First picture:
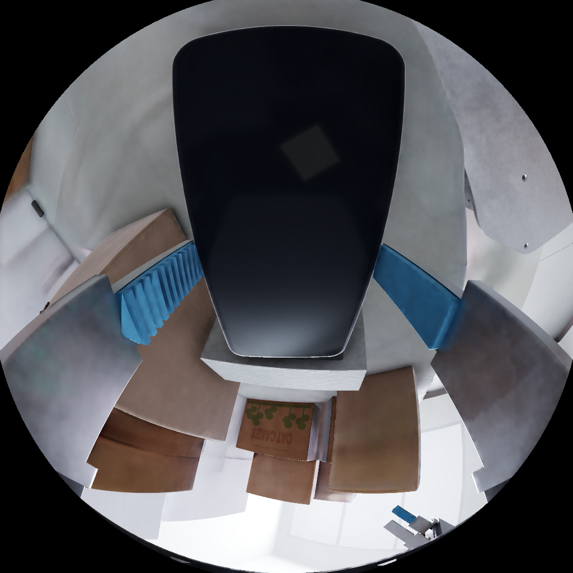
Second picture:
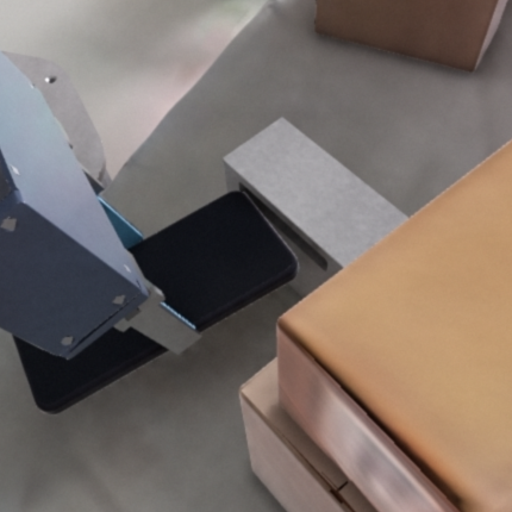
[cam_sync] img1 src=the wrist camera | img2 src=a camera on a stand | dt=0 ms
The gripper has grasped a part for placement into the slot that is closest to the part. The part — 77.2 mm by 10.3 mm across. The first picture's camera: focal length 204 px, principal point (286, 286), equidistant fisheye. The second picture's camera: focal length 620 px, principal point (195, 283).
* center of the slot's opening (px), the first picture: (289, 351)
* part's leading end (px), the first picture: (287, 352)
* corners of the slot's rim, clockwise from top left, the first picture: (242, 340), (344, 343), (344, 360), (238, 354)
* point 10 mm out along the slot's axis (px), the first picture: (286, 344)
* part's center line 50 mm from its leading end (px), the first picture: (287, 301)
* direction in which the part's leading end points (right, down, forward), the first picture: [0.00, 0.76, 0.65]
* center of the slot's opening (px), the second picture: (281, 225)
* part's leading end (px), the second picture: (271, 227)
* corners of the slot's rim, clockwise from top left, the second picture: (238, 180), (328, 261), (326, 273), (239, 193)
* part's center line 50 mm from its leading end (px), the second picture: (199, 267)
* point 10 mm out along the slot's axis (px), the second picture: (268, 234)
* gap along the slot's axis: 7.4 mm
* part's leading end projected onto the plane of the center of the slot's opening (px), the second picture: (280, 220)
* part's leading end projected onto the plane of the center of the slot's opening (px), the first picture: (289, 357)
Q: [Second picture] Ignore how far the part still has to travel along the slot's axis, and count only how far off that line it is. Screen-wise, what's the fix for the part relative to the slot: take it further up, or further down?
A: Take it further down on the screen.
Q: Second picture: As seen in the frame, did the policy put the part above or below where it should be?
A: Above
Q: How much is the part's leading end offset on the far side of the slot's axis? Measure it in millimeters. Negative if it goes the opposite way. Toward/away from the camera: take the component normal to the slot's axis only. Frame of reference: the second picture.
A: -4.1
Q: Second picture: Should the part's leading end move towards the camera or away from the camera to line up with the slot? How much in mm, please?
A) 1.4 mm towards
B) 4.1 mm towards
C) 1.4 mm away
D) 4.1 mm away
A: D
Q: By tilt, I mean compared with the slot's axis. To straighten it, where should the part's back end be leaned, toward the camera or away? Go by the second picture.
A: It should be leaned toward the camera.
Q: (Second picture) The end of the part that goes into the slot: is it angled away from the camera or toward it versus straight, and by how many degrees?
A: Toward the camera, 9°
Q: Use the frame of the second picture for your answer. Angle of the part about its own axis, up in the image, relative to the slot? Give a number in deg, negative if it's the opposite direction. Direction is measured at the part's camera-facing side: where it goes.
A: 9
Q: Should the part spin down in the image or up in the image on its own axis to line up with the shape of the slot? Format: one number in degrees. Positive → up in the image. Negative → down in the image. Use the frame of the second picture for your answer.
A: -9
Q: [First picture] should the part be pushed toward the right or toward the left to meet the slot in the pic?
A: toward the right
